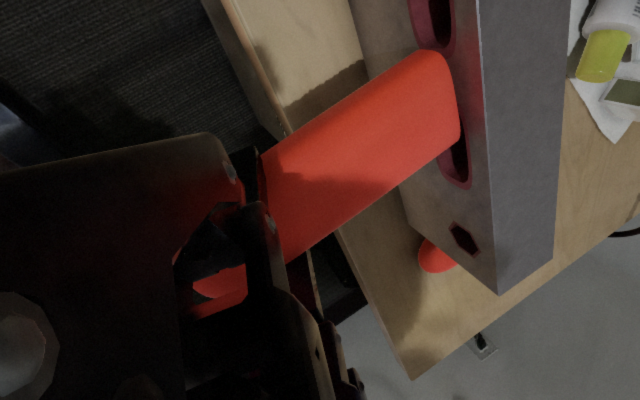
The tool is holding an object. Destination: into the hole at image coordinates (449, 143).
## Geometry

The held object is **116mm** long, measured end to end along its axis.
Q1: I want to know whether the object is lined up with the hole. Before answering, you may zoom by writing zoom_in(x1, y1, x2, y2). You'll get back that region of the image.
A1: zoom_in(200, 0, 570, 370)
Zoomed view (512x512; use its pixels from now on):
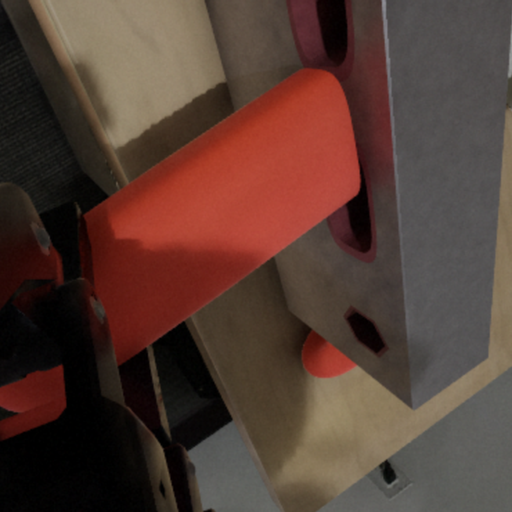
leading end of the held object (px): (329, 135)
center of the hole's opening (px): (345, 198)
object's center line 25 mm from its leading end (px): (261, 182)
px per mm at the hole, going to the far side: 1.7
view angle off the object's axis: 56.7 deg
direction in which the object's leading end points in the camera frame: [0.81, -0.57, 0.16]
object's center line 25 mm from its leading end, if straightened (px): (257, 177)
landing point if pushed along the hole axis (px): (341, 128)
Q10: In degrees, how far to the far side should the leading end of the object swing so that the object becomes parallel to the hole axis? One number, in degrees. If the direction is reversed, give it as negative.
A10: -0.5
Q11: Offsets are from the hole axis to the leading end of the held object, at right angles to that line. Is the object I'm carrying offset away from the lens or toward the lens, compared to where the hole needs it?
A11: It's offset toward the lens.
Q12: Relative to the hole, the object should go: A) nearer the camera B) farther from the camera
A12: B
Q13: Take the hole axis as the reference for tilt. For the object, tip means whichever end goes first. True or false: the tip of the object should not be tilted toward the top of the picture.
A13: True
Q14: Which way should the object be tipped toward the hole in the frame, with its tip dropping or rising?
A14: dropping
